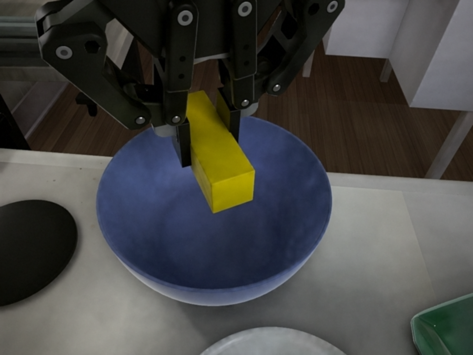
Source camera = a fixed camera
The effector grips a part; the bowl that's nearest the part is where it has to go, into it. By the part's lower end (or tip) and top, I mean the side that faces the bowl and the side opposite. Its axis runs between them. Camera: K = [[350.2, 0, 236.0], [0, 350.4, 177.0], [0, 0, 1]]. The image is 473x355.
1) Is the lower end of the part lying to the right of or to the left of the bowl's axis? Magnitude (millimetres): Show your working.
Lower end at (208, 161), bowl at (215, 182)
Gap along the axis ≈ 29.0 mm
Pushed straight in, it lands at (210, 189)
Its miss has a component of 6.0 px left
Scale that way ≈ 1.37 px/mm
Offset = 6.0 / 1.37 = 4.4 mm
Answer: left, 4.4 mm
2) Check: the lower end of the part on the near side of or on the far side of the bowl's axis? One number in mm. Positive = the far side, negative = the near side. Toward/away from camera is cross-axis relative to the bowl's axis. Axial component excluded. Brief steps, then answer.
Lower end at (208, 161), bowl at (215, 182)
Gap along the axis ≈ 29.0 mm
Pushed straight in, it lands at (210, 189)
Its miss has a component of 7.6 px to the near side
Scale that way ≈ 1.03 px/mm
Offset = 7.6 / 1.03 = 7.4 mm
Answer: -7.4
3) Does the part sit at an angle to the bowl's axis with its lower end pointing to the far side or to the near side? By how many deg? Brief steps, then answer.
If it were straight, the part would be seen about 45° from end-on
It's seen about 44° from end-on
Its top leans 45 - 44 = 1° to the near side, so its lower end points to the far side
Answer: far side, 1°
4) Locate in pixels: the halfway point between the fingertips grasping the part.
(204, 147)
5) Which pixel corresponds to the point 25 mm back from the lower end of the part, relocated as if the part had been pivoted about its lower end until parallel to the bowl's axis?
(207, 132)
